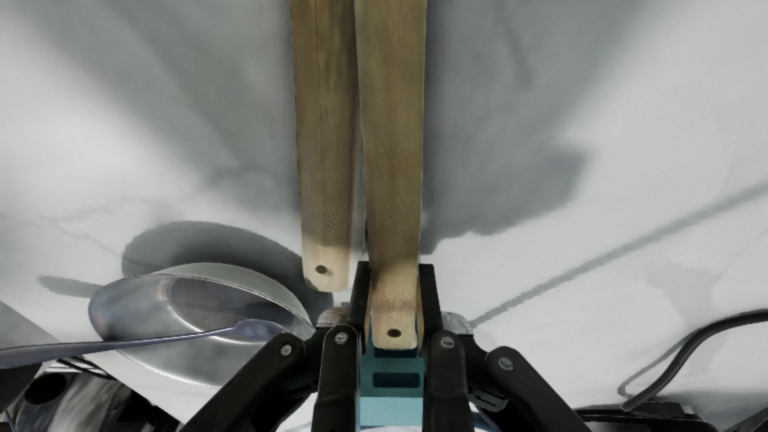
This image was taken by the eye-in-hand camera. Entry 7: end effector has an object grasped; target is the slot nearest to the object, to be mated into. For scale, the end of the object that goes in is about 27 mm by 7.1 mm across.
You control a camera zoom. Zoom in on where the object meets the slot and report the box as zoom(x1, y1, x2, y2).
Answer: zoom(310, 240, 470, 400)
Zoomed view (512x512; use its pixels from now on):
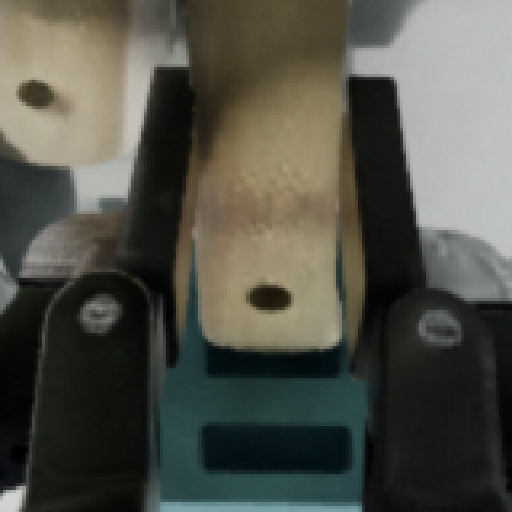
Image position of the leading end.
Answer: (272, 339)
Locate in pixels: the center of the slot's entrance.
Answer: (273, 356)
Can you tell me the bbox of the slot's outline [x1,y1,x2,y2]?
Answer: [201, 335, 346, 377]
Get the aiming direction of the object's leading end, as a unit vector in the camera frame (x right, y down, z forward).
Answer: [0.02, 0.83, 0.56]
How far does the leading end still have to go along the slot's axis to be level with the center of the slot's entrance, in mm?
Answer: 3 mm
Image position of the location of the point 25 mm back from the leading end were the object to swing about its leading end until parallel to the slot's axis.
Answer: (272, 266)
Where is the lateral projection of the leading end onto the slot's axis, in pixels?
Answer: (273, 348)
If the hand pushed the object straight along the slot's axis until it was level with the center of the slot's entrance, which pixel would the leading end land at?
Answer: (272, 347)
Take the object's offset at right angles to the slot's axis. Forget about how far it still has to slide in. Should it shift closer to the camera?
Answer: Yes
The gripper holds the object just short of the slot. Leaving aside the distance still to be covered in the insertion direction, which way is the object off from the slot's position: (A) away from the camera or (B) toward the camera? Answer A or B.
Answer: A
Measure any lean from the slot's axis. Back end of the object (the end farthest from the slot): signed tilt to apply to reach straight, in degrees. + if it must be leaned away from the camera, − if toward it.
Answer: -2°
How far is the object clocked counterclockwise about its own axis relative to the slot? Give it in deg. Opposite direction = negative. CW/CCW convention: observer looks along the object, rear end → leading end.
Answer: -2
